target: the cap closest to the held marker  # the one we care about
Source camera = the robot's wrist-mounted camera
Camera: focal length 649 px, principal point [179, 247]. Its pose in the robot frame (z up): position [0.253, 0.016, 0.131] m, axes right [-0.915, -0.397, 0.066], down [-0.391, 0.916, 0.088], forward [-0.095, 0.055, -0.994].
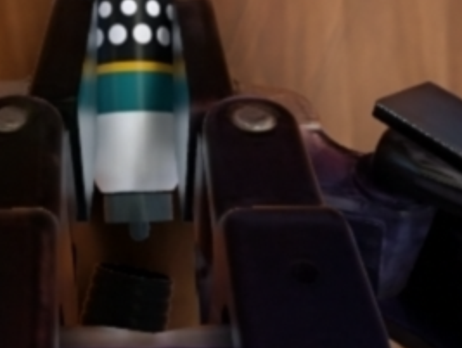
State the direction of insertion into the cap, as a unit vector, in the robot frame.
[-0.20, 0.98, 0.00]
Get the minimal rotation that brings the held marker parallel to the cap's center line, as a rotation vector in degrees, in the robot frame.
[-1, 0, -14]
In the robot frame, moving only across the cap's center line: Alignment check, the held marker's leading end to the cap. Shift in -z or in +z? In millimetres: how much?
Can't tell exactly from this view: probably between 8.0 mm -z and 4.0 mm +z. A closer look or another angle would help.
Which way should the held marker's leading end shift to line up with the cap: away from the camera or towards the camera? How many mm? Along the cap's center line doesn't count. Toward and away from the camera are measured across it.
Can't tell exactly from this view: somewhere between 10.0 mm towards and 2.0 mm away. I'd look again from closer, or from another side.
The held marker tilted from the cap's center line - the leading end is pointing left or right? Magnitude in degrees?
Right, 14 degrees
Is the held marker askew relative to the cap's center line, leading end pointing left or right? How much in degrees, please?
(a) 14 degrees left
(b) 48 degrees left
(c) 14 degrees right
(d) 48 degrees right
c
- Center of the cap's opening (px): [134, 271]
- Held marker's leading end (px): [139, 240]
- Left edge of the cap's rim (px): [97, 264]
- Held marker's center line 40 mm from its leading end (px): [130, 24]
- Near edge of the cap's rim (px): [133, 276]
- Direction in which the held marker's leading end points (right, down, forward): [0.04, 1.00, 0.07]
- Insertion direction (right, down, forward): [-0.20, 0.98, 0.07]
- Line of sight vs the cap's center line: 83 degrees
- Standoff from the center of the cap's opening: 6.0 mm
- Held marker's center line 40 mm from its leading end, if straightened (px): [182, 28]
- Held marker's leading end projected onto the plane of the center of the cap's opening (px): [133, 271]
